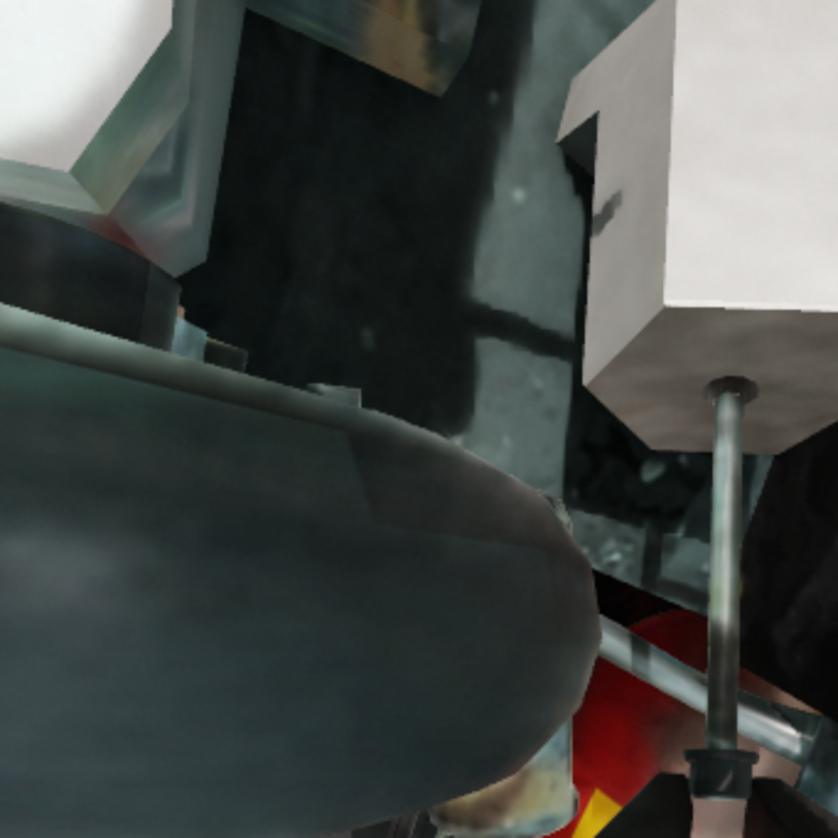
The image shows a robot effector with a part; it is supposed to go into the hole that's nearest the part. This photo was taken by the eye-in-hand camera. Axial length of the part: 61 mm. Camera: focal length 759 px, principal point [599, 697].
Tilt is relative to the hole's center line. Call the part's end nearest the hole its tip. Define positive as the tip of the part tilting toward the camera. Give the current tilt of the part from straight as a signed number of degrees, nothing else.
-2
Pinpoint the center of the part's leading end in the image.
[729, 398]
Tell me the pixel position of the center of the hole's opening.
[730, 392]
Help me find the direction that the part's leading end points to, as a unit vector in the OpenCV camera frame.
[0.05, -0.98, 0.19]
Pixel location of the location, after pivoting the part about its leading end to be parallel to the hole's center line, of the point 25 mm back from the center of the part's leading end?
[724, 555]
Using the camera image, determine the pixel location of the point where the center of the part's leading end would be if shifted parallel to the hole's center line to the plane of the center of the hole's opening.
[729, 391]
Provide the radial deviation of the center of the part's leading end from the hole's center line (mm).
0
